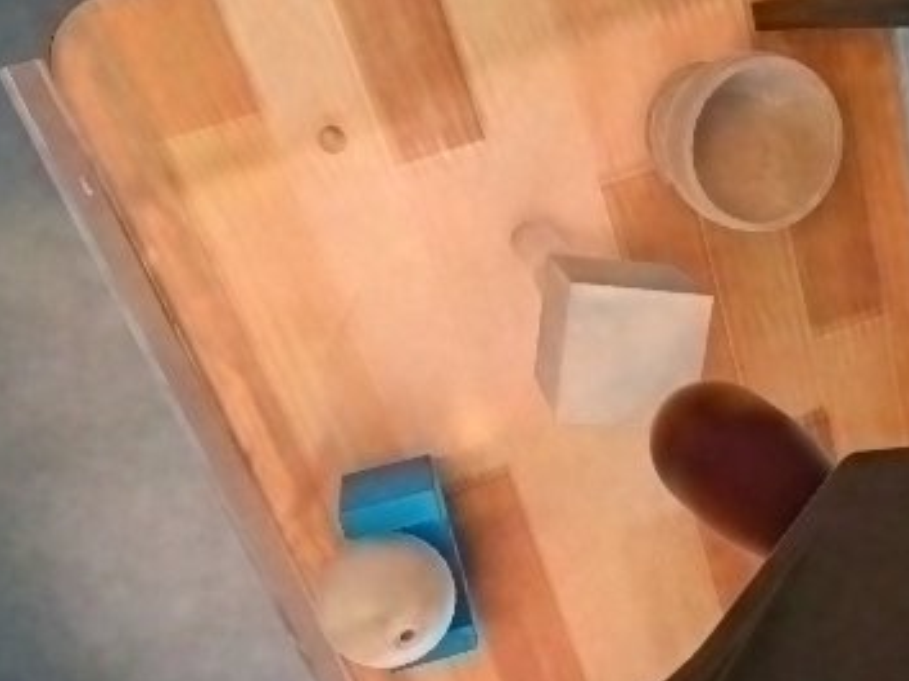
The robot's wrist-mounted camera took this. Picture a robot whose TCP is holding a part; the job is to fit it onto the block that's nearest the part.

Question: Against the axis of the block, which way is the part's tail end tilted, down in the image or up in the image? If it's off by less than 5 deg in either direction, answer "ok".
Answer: ok
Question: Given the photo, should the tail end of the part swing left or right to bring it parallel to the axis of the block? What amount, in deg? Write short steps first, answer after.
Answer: Leading end at (697, 431)
30 mm back along its center line: (783, 500)
If it were straight, that would be at (767, 516)
The difference has a component of 15.5 px right
At about 7.74 px/mm, that's 15.5 / 7.74 = 2.0 mm
Its tail end leans asin(2.0 / 30) = 4° that way, so its leading end points left
Answer: 4 deg left
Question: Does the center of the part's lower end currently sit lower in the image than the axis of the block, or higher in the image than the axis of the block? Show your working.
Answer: Leading end at (697, 431), block at (634, 359)
Gap along the axis ≈ 48.3 mm
Pushed straight on, it lands at (626, 343)
Its miss has a component of 15.8 px up in the image
Scale that way ≈ 4.99 px/mm
Offset = 15.8 / 4.99 = 3.2 mm
Answer: Higher
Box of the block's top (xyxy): [554, 281, 715, 430]
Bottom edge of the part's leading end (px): (698, 482)
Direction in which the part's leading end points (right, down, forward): [-0.33, -0.30, 0.90]
